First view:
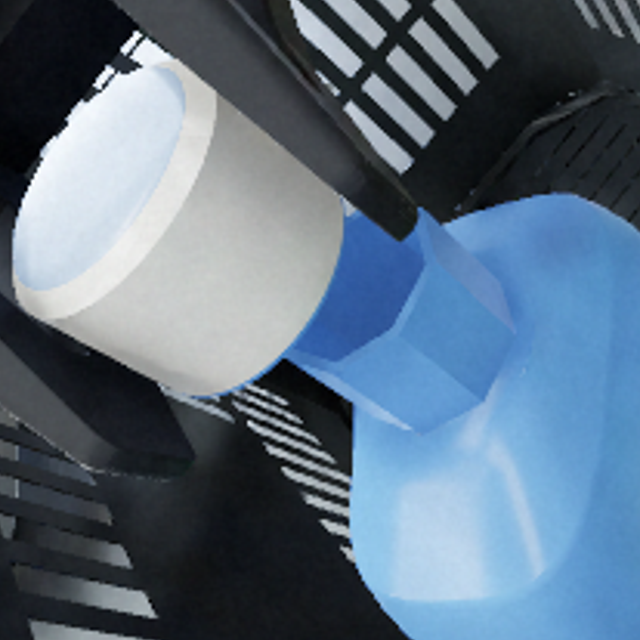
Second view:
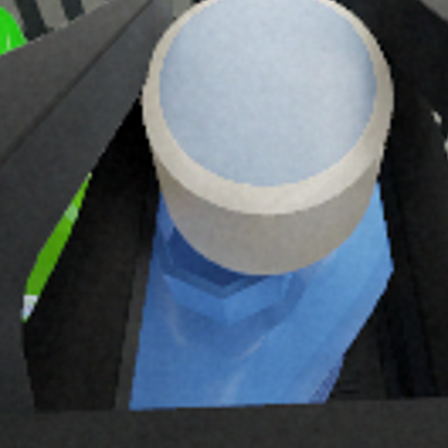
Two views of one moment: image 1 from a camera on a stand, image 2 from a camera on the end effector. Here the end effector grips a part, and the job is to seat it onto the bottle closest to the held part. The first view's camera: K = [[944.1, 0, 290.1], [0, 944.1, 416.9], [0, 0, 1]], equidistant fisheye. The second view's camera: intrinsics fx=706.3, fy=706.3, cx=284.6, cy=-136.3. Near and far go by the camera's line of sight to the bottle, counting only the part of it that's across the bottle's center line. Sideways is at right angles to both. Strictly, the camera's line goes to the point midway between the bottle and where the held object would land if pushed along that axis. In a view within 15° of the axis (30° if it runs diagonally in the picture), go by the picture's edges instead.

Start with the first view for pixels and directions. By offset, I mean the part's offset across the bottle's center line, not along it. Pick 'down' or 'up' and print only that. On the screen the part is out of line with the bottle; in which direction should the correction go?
up
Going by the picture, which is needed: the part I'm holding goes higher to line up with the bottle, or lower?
higher
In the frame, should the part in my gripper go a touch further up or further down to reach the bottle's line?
up
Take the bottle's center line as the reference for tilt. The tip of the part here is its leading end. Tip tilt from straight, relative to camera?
4° away from the camera.
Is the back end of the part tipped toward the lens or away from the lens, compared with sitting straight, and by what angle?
Toward the lens, 4°
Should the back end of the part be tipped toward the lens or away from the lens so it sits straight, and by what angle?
Away from the lens, 4°
